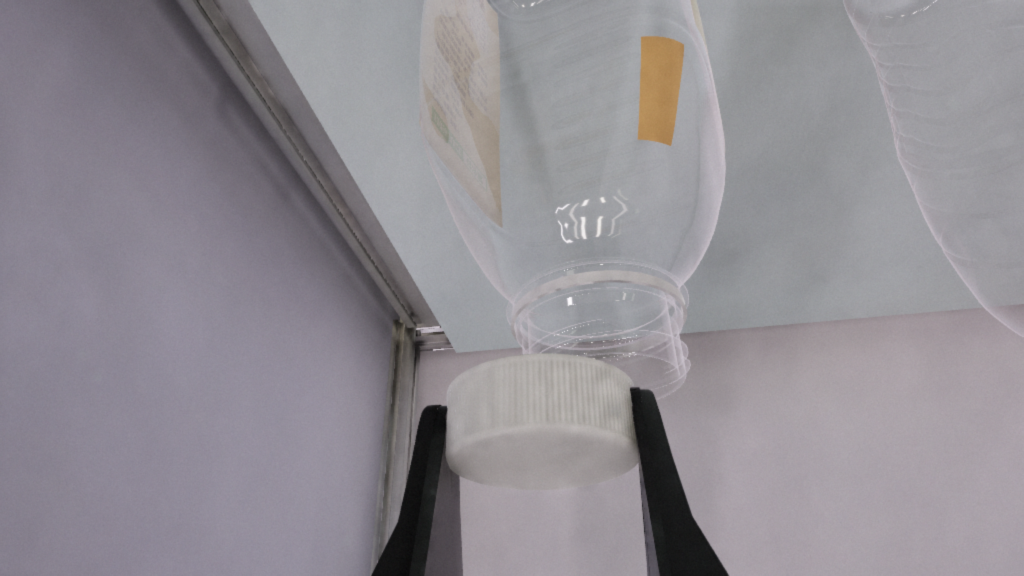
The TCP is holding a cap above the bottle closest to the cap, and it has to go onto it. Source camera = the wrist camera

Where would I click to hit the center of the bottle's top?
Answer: (604, 384)

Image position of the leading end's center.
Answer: (540, 396)

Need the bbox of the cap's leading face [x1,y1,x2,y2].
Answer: [447, 352, 634, 429]

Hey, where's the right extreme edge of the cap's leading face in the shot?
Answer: (634, 391)

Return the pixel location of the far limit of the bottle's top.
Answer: (602, 411)

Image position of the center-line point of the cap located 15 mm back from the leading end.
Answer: (542, 460)

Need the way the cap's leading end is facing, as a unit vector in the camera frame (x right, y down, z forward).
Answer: [-0.01, -0.83, 0.56]

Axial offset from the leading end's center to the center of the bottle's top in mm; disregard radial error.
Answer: 2 mm

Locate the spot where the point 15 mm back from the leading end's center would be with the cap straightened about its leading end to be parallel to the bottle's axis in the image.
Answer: (543, 462)

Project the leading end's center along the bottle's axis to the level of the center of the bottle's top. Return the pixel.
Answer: (539, 387)

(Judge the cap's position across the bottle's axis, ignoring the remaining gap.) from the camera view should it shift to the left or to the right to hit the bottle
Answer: to the right

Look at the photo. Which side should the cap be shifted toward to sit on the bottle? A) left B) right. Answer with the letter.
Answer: B

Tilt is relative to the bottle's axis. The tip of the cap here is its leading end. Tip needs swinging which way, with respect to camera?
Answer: Toward the camera.

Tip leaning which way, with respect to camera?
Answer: Away from the camera.
